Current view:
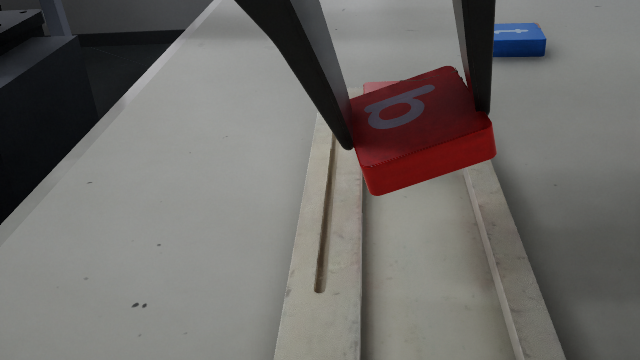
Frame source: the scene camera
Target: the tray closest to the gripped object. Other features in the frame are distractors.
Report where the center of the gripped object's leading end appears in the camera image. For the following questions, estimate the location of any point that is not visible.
(417, 141)
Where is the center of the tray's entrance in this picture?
(423, 234)
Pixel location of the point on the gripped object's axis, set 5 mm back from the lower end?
(413, 126)
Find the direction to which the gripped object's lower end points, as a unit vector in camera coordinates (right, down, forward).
[0.30, 0.74, 0.60]
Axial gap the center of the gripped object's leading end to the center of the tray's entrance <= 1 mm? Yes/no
No
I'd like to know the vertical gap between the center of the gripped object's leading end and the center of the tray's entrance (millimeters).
28.4 mm
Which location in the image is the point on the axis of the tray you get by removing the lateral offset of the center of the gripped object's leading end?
(424, 141)
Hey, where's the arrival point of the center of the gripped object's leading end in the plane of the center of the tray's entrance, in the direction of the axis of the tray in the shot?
(416, 234)
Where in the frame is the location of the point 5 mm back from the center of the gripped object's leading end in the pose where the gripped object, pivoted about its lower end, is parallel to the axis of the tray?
(418, 123)
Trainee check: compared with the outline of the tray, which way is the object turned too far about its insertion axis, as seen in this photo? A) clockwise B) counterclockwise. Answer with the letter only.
B
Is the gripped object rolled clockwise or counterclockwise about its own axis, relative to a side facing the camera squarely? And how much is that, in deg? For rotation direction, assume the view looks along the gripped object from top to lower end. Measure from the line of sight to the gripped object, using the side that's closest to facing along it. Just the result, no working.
Counterclockwise, 6 deg
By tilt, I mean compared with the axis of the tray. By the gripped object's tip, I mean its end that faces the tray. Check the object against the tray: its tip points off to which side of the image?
Right
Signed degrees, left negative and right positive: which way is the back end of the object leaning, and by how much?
-12°
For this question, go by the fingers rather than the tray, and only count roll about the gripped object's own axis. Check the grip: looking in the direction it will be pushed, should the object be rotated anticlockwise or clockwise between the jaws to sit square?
It should be rotated clockwise between the jaws.
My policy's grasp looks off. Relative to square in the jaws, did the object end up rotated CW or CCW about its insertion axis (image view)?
CCW
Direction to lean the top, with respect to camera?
Away from the camera.
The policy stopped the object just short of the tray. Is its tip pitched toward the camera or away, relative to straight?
Its tip is pitched away from the camera.
